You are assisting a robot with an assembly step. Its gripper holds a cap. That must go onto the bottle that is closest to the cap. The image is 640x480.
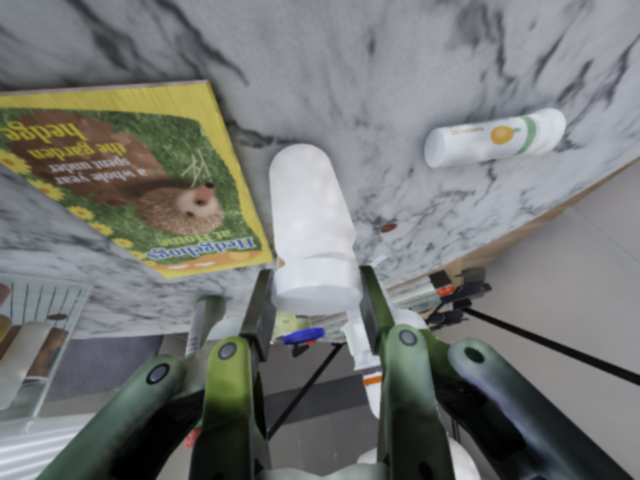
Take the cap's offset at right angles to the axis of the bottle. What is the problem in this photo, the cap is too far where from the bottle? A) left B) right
A

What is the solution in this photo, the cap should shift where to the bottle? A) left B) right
B

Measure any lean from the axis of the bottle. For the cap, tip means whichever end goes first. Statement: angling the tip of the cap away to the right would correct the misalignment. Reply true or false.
false

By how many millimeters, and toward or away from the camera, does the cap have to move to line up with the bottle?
4.6 mm away from the camera.

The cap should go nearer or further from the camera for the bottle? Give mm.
Further, 4.6 mm.
